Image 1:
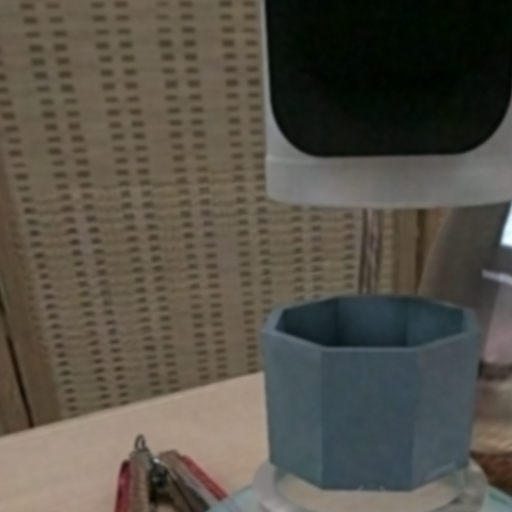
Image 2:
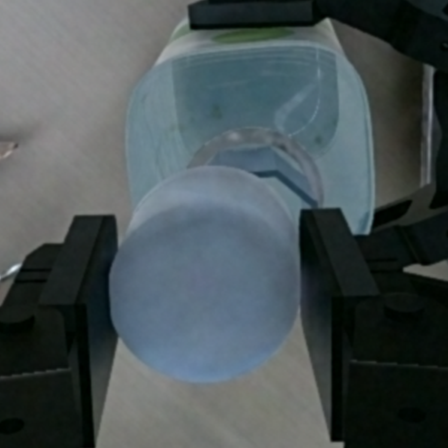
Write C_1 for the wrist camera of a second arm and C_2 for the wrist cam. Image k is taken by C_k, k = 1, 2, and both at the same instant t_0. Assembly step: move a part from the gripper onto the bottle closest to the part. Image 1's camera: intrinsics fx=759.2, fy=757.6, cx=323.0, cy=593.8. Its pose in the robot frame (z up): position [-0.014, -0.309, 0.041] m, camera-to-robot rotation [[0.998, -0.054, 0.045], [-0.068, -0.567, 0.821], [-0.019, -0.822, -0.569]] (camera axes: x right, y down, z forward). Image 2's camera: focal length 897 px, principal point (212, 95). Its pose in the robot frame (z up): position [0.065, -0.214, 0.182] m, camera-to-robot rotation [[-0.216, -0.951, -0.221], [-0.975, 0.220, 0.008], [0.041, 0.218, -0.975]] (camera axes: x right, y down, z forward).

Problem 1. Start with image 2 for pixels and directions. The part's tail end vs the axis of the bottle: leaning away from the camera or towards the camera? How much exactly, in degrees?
0°
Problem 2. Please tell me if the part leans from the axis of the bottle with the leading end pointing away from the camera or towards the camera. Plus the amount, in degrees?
0°
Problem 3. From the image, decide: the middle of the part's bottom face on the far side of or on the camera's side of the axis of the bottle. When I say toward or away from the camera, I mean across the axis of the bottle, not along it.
camera's side
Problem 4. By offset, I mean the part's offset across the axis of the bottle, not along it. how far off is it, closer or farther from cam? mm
closer, 3.7 mm
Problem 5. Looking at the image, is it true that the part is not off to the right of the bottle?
Yes
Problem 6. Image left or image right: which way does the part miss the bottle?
Image left
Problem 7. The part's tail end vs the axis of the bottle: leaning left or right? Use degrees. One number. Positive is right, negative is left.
-2
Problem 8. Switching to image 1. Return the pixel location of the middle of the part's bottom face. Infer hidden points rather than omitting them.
(398, 193)
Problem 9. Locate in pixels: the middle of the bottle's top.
(371, 319)
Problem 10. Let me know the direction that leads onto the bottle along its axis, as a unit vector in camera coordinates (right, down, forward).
[0.02, 0.82, 0.57]
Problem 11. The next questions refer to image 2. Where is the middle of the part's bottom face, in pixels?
(212, 248)
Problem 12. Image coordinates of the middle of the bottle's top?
(255, 234)
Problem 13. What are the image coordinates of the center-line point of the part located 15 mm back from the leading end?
(213, 284)
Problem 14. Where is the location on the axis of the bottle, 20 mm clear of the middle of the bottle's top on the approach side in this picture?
(265, 275)
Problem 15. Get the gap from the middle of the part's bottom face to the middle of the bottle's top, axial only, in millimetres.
12.6
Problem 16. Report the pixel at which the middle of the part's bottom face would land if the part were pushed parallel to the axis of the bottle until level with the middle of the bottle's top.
(210, 224)
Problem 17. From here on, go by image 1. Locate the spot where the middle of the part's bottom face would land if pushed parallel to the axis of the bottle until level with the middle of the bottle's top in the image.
(395, 301)
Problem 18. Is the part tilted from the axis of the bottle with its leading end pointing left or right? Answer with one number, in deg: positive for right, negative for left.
0
